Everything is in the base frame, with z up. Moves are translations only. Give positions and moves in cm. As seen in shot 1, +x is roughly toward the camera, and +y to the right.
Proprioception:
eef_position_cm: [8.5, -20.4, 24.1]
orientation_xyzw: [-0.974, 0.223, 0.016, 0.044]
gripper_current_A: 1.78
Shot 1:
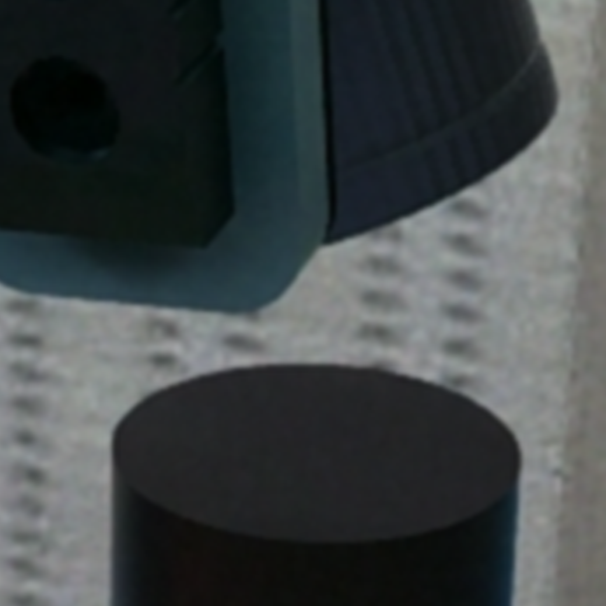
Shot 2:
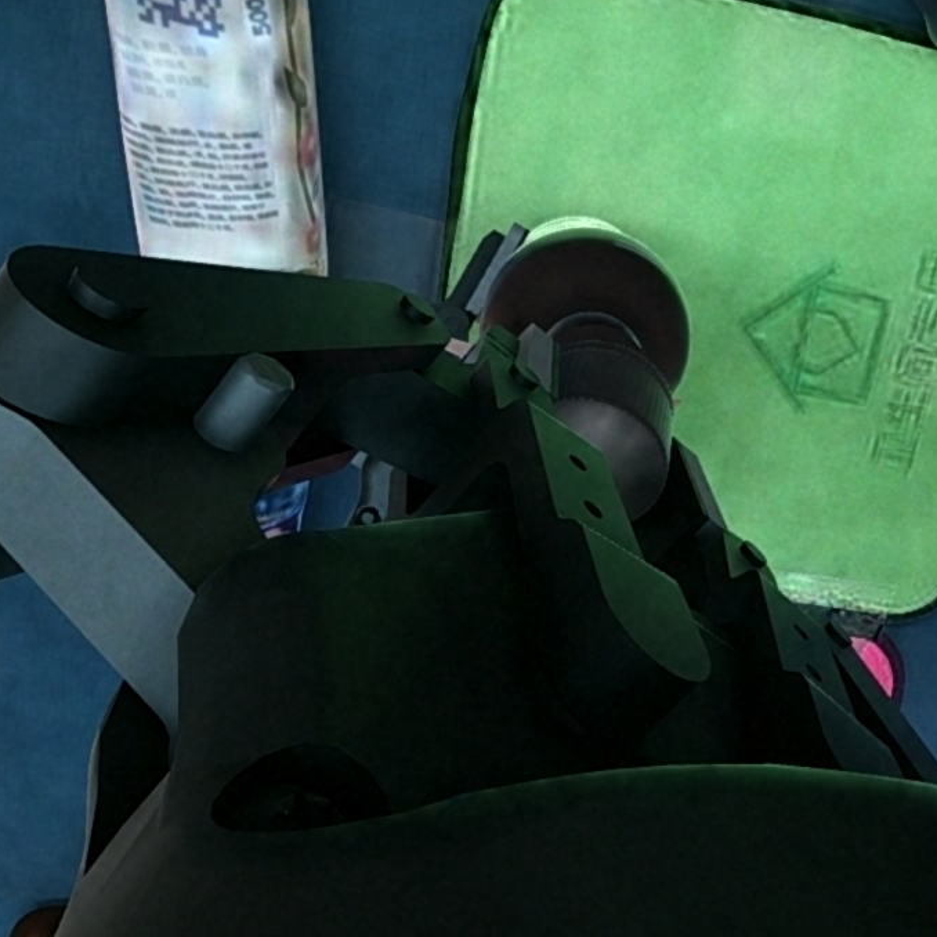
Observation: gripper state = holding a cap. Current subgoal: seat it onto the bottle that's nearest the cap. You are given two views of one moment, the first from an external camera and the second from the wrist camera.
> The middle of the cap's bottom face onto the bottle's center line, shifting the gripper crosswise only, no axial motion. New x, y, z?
[8.5, -20.3, 24.1]
